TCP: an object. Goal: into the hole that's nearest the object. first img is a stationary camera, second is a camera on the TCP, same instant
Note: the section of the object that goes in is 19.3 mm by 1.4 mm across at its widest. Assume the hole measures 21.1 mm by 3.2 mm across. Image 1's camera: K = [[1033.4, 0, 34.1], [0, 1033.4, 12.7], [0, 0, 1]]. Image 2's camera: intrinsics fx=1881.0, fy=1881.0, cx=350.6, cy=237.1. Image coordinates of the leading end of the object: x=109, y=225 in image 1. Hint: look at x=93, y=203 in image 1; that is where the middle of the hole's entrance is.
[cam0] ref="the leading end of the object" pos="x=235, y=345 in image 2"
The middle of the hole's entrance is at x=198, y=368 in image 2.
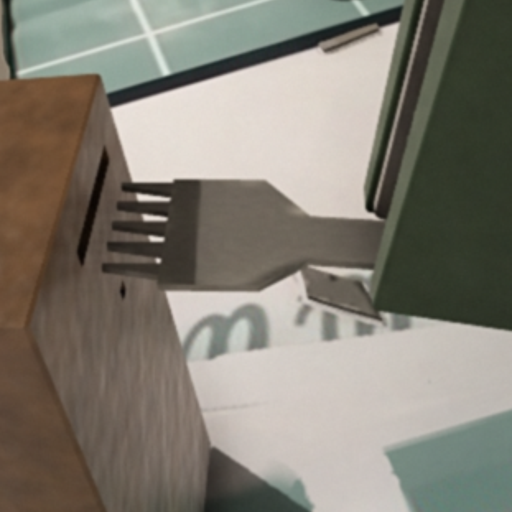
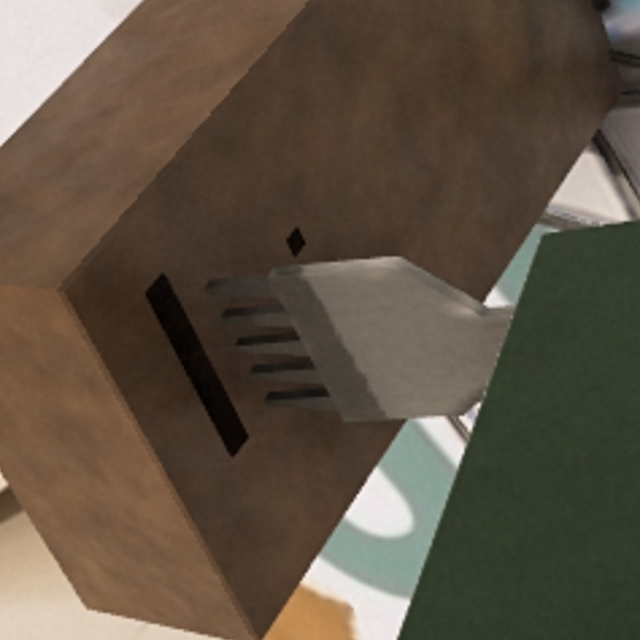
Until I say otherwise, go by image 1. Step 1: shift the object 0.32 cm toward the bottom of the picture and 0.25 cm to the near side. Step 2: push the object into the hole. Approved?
Not yet. That move goes the wrong way. Tilt the object's back end 4.5 deg toward the top of the picture and 6.5 deg to the near side, pivoting on its leading end. Turn it 2.7 deg clockwise, as seen from its back end. Move the object 0.32 cm toward the top of the picture and 0.25 cm to the near side. Then slide it straight in.
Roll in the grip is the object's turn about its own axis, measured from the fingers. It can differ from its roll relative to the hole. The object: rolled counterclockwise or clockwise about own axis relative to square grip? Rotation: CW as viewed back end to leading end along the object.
Counterclockwise
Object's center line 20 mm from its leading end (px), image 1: x=253, y=234
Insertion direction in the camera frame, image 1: [-0.94, 0.09, 0.34]
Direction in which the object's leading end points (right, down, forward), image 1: [-0.97, -0.01, 0.25]
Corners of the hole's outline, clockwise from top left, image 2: x=163, y=270, x=249, y=436, x=232, y=460, x=143, y=293
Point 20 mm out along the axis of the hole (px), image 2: x=374, y=387
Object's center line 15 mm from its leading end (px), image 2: x=373, y=340
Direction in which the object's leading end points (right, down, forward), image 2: [-0.86, 0.06, 0.51]
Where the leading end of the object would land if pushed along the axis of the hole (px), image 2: x=222, y=343
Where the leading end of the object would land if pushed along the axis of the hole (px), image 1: x=99, y=226
